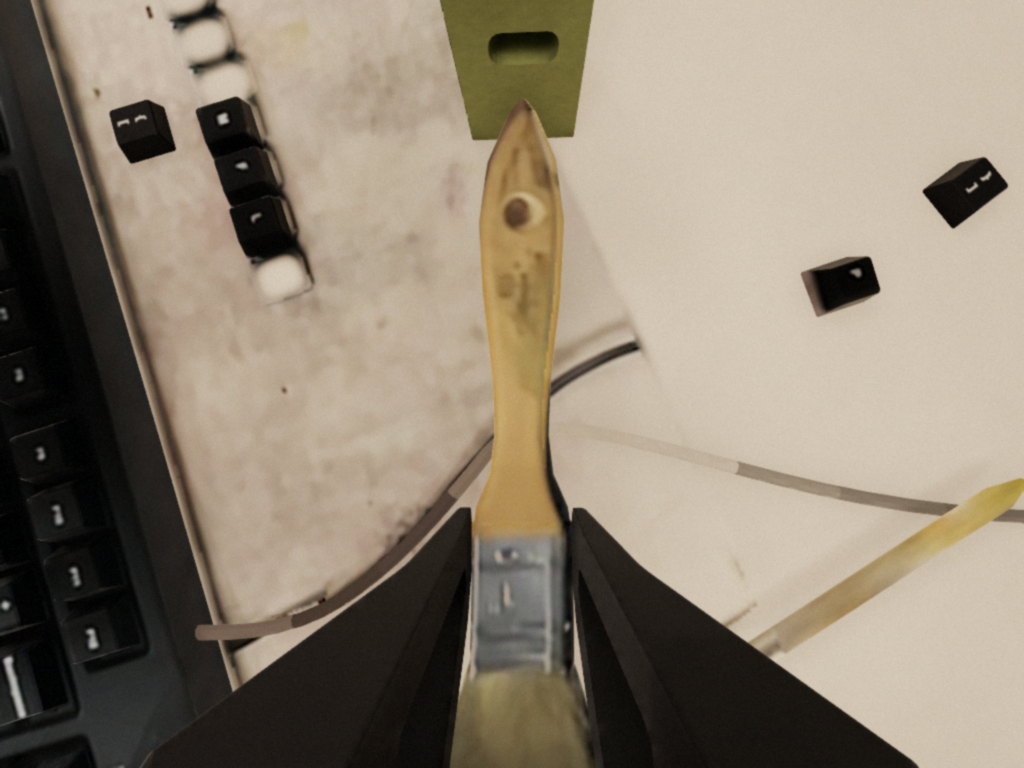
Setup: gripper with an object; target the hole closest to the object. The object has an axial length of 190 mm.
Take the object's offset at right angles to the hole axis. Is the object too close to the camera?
No.
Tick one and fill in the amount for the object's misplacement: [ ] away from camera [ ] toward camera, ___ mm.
Away from camera, 5.6 mm
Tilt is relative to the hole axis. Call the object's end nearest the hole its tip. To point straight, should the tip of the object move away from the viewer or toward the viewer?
toward
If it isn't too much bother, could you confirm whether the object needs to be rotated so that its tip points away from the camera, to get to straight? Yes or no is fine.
No
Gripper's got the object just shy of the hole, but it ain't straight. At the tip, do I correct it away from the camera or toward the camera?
Toward
